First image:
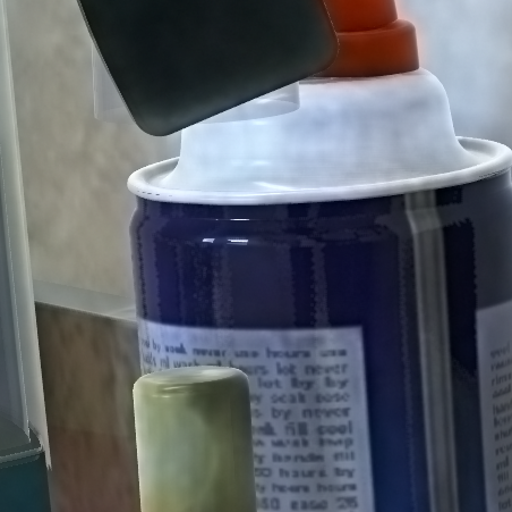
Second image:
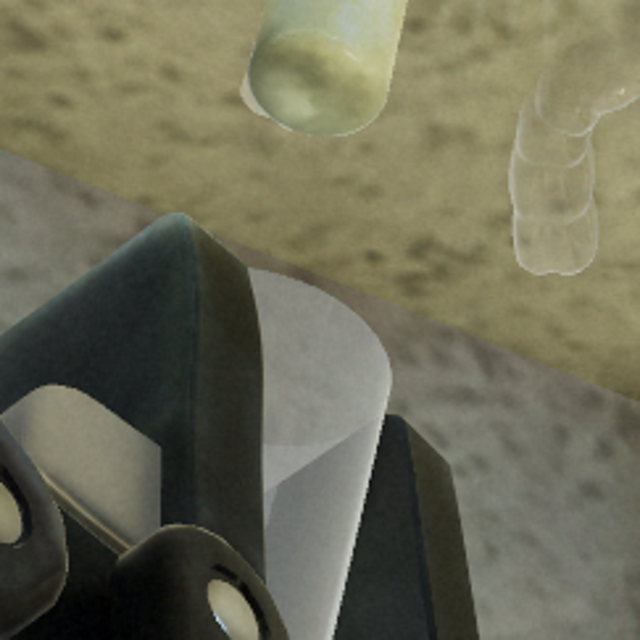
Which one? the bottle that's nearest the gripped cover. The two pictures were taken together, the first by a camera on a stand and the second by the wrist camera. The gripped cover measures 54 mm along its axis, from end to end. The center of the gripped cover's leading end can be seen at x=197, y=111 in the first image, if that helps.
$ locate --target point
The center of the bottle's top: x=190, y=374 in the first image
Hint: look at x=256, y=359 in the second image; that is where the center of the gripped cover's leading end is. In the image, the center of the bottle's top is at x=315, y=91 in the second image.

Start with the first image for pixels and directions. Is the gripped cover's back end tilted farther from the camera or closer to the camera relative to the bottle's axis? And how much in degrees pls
1 deg closer
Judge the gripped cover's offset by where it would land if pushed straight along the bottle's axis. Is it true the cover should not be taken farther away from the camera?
Yes
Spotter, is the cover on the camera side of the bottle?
No
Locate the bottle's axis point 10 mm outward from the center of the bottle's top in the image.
x=182, y=279
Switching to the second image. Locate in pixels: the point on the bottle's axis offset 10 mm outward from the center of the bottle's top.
x=295, y=173
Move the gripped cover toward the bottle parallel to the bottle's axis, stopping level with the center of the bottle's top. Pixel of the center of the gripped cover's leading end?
x=311, y=128
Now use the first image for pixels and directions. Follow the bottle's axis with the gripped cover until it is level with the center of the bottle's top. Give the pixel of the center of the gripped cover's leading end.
x=217, y=366
